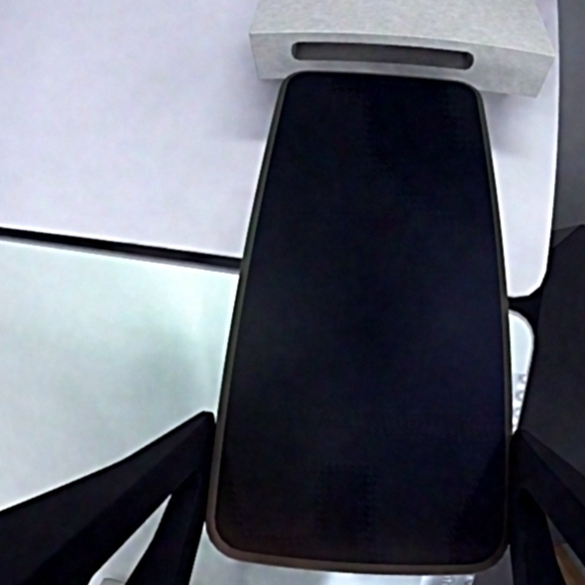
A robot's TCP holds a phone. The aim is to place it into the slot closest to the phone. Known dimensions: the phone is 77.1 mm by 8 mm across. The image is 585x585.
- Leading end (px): (382, 77)
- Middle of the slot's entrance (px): (383, 53)
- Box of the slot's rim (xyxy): [290, 41, 476, 70]
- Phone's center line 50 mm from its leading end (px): (379, 176)
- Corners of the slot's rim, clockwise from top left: (290, 41), (476, 52), (470, 70), (292, 60)
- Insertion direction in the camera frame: [0.05, -0.93, 0.35]
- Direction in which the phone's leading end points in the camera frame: [0.07, -0.91, 0.40]
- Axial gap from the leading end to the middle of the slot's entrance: 24 mm
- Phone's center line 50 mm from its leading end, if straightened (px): (381, 181)
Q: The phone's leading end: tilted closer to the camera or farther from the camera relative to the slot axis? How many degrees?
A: Farther, 3 deg
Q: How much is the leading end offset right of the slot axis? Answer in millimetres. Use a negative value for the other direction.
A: 0
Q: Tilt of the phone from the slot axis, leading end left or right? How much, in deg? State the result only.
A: Right, 1 deg
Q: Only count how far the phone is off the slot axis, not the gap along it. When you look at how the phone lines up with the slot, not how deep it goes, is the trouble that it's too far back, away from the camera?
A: No
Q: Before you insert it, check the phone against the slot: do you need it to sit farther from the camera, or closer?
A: Farther
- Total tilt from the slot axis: 3 deg
